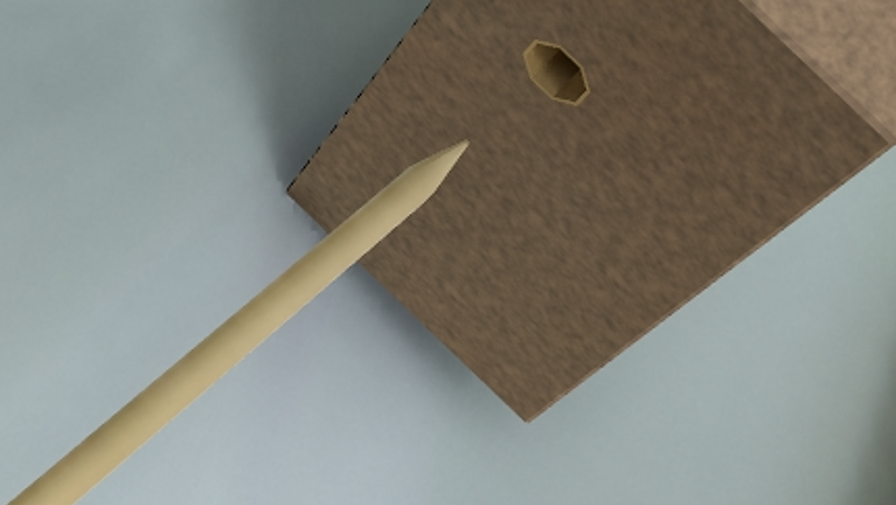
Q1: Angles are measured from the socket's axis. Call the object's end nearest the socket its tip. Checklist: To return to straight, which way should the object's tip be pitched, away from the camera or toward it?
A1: The tip should be pitched 22° toward the camera.

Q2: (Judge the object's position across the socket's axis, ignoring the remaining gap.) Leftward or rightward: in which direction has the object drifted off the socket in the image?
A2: Leftward

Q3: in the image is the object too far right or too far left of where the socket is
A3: too far left
